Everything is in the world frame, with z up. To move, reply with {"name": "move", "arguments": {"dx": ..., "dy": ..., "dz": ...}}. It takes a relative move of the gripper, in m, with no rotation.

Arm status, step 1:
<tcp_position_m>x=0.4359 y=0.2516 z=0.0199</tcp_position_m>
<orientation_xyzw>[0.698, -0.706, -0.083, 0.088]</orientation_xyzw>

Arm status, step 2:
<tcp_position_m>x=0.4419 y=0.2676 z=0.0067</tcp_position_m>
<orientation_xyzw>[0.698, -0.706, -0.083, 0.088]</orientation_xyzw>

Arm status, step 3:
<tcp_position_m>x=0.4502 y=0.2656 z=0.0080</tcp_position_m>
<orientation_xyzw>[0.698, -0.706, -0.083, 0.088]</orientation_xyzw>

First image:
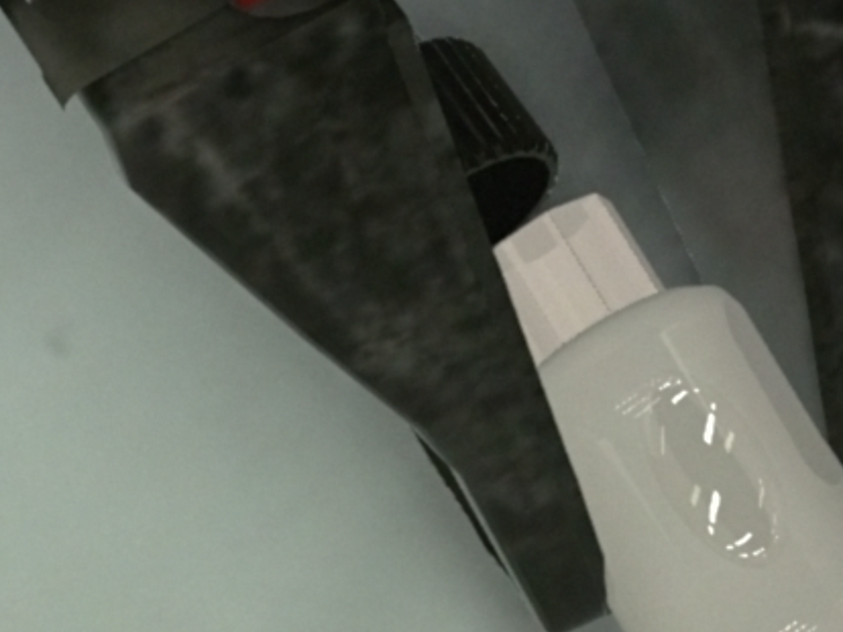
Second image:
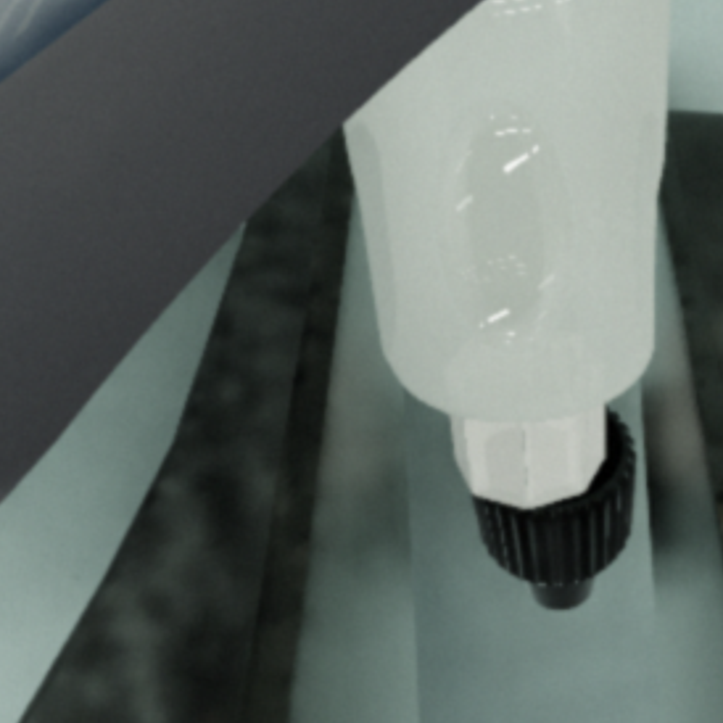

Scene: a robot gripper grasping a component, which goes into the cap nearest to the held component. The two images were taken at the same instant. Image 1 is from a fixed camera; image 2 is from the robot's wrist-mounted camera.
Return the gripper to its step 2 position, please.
{"name": "move", "arguments": {"dx": -0.0083, "dy": 0.0020, "dz": -0.0013}}
